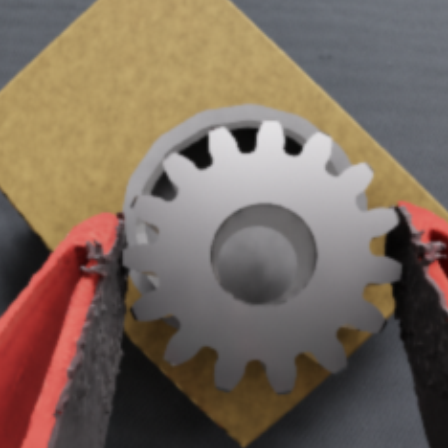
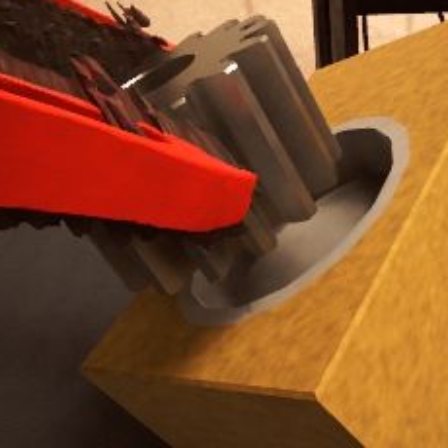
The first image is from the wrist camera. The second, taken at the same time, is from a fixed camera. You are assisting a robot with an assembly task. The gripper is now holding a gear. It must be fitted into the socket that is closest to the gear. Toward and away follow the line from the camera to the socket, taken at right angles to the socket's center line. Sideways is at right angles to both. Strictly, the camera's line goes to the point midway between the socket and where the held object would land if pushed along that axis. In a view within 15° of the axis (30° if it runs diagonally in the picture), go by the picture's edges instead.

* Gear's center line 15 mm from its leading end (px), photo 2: [186, 136]
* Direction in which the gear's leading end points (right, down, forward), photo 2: [0.41, 0.80, 0.44]
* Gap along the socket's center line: 8 mm
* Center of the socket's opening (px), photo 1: [244, 227]
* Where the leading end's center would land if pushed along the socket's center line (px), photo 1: [256, 261]
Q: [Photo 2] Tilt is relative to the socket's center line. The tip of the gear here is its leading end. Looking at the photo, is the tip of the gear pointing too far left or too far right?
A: It's pointing too far left.
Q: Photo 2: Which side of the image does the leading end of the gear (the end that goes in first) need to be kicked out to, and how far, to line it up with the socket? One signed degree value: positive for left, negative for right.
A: -9°
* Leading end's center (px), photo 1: [257, 265]
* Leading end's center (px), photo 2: [231, 208]
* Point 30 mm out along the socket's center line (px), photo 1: [244, 237]
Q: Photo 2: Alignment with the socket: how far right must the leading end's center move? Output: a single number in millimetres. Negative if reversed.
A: 7
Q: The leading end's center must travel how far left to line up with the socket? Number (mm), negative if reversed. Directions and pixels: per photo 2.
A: -7
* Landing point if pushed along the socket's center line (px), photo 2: [259, 238]
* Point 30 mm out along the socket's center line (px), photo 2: [176, 80]
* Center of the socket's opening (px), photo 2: [289, 210]
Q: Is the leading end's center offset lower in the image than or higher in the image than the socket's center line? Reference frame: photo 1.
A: Lower
